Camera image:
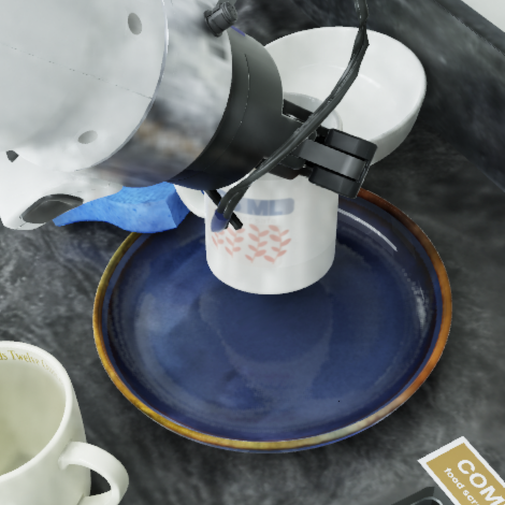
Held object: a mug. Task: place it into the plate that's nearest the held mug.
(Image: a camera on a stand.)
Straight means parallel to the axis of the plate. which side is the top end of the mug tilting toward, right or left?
right

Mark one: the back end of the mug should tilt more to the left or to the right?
left

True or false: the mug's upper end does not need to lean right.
true

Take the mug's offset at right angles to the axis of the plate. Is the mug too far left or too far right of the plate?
right

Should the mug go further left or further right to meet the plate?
left

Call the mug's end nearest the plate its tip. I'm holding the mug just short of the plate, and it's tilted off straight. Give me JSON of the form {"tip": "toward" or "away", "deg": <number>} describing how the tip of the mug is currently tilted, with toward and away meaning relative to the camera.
{"tip": "toward", "deg": 10}

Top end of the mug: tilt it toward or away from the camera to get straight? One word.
toward

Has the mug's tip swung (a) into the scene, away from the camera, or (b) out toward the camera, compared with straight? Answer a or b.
b

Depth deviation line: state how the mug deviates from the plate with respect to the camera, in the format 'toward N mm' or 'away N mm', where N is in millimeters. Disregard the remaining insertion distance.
away 26.4 mm

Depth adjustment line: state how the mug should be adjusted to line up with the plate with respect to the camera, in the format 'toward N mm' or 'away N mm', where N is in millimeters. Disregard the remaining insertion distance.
toward 26.4 mm
